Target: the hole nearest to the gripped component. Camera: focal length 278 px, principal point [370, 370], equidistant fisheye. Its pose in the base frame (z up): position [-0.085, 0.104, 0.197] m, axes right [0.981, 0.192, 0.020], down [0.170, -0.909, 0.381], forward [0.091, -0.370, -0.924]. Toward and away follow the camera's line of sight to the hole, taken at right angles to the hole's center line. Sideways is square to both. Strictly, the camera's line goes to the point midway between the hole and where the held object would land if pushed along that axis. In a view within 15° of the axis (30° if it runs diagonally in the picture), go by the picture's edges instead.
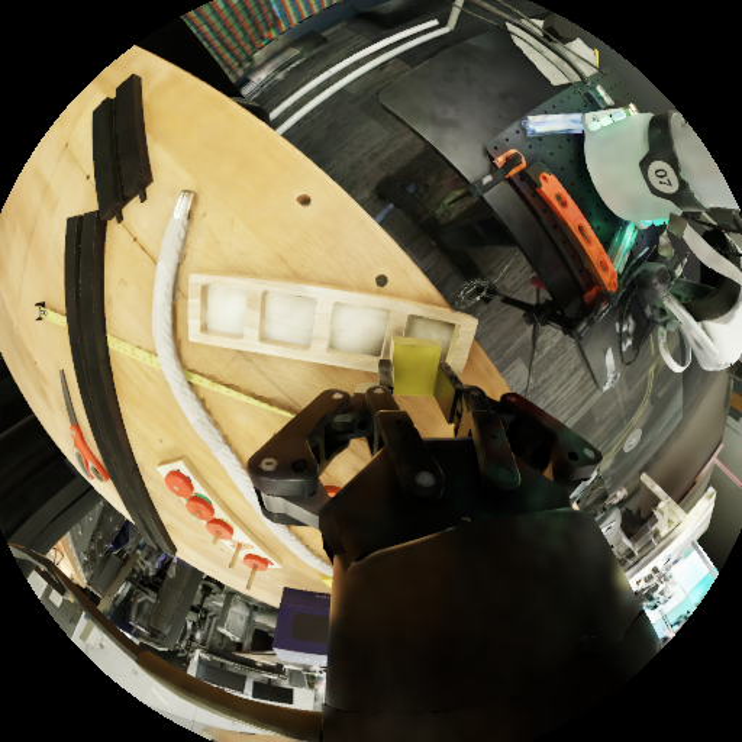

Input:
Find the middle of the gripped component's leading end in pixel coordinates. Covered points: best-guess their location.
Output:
[410, 361]
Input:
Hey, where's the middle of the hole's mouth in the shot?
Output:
[428, 345]
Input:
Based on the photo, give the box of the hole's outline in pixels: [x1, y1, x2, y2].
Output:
[395, 313, 461, 374]
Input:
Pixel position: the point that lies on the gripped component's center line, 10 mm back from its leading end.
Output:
[413, 367]
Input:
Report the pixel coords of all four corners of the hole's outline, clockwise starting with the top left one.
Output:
[408, 313], [461, 325], [447, 374], [395, 365]
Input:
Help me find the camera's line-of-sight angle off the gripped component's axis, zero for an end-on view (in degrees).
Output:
22°
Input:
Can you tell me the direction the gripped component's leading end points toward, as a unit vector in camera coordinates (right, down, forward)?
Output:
[-0.03, -0.37, 0.93]
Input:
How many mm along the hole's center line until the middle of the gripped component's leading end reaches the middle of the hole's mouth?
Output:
Hard to tell at this size: probably 9 to 30 mm. A closer look would settle it.
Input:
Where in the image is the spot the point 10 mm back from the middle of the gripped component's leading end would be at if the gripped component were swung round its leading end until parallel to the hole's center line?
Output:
[413, 367]
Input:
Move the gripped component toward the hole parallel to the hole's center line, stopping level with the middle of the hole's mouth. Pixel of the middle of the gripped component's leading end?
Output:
[406, 352]
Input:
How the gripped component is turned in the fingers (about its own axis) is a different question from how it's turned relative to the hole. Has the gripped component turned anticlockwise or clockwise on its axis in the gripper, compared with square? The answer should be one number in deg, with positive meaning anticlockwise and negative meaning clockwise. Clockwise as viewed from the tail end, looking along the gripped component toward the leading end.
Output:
-2
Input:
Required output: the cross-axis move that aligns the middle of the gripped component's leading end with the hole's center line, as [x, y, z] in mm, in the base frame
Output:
[14.4, 8.3, 0.0]
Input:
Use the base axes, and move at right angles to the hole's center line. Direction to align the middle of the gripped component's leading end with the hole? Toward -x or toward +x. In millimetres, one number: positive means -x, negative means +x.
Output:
-14.4
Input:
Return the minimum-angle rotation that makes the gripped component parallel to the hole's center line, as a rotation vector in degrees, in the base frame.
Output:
[1, 0, 0]
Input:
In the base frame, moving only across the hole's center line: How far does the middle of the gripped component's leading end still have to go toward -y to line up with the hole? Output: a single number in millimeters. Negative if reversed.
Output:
-8.3
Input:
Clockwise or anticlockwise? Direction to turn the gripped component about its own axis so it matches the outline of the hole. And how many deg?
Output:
Clockwise, 7°
